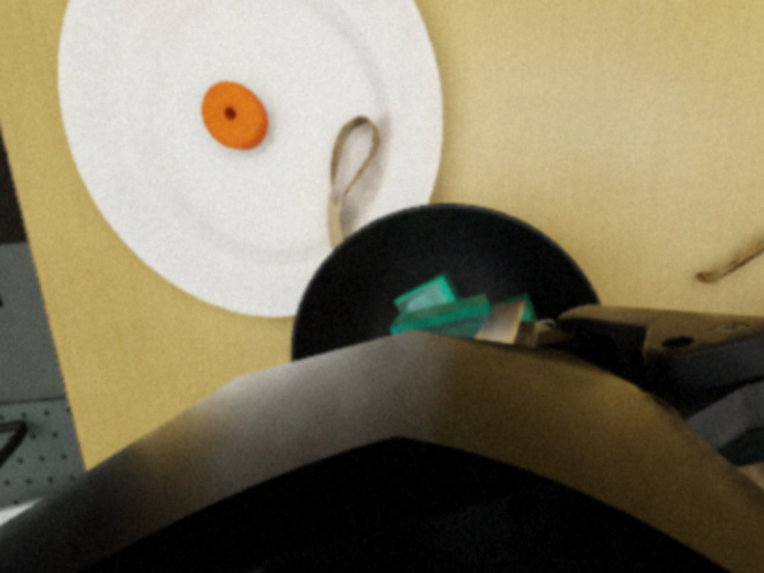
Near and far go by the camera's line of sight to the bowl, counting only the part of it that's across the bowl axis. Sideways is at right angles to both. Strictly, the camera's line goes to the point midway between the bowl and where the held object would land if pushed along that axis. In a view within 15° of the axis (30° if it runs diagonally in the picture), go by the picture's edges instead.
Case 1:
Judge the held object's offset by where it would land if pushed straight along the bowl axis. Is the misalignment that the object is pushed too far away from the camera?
No
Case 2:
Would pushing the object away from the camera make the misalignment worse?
No
